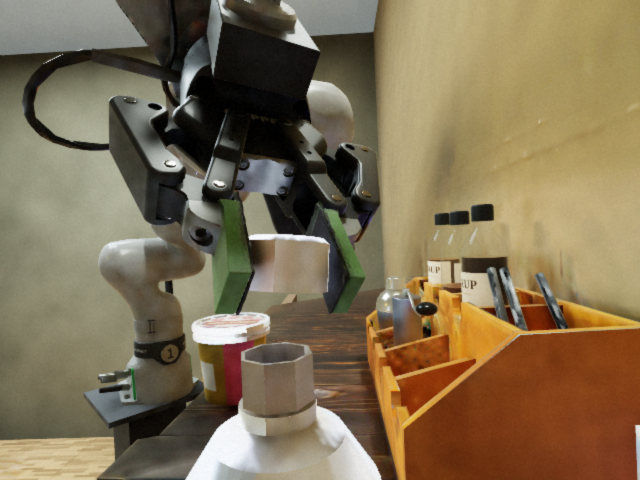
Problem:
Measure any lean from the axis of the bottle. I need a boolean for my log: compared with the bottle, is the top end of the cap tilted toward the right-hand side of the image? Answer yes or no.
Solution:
yes
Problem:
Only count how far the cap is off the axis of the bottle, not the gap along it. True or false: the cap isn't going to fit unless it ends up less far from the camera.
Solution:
True
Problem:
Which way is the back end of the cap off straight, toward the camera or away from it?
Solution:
Away from the camera, by 4.7°.
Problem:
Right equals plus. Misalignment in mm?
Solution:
4.4 mm
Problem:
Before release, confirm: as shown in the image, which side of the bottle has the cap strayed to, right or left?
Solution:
Right
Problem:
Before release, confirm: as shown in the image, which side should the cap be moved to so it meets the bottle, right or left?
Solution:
Left
